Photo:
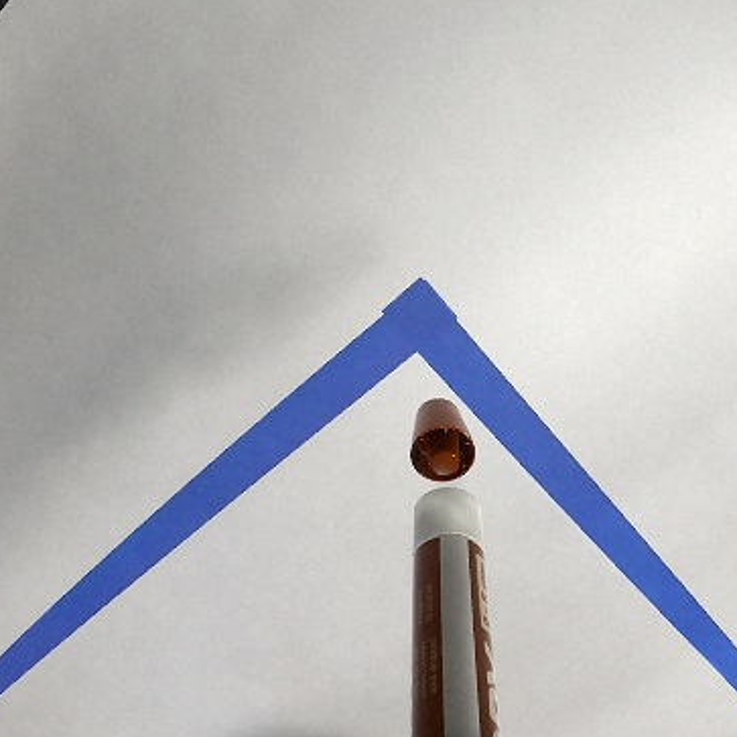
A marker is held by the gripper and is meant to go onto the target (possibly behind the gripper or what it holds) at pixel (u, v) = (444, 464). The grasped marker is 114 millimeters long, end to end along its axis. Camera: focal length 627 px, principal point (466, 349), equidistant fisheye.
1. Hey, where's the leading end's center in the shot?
(447, 511)

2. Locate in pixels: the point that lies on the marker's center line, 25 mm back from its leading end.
(449, 584)

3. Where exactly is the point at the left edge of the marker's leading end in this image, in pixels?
(414, 513)

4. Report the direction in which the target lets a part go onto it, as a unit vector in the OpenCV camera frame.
[-0.10, -0.36, 0.93]

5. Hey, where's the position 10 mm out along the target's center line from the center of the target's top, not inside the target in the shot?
(447, 484)

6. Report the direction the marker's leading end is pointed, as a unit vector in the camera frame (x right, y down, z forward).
[-0.04, -0.50, 0.87]

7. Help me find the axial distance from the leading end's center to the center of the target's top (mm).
15.6 mm

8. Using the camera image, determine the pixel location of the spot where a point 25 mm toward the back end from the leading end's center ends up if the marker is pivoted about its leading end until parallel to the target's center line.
(455, 573)

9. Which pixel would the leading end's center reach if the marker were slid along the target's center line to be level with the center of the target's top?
(443, 479)

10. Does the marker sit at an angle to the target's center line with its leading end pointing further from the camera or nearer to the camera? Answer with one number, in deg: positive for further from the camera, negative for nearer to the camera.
-8

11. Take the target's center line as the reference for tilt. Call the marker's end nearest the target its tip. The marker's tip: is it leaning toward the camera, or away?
toward

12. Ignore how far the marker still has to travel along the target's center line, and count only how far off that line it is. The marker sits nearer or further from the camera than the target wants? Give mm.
Further, 4.9 mm.

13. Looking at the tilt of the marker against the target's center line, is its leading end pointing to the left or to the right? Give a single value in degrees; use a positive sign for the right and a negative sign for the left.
4

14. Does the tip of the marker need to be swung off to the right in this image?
No.
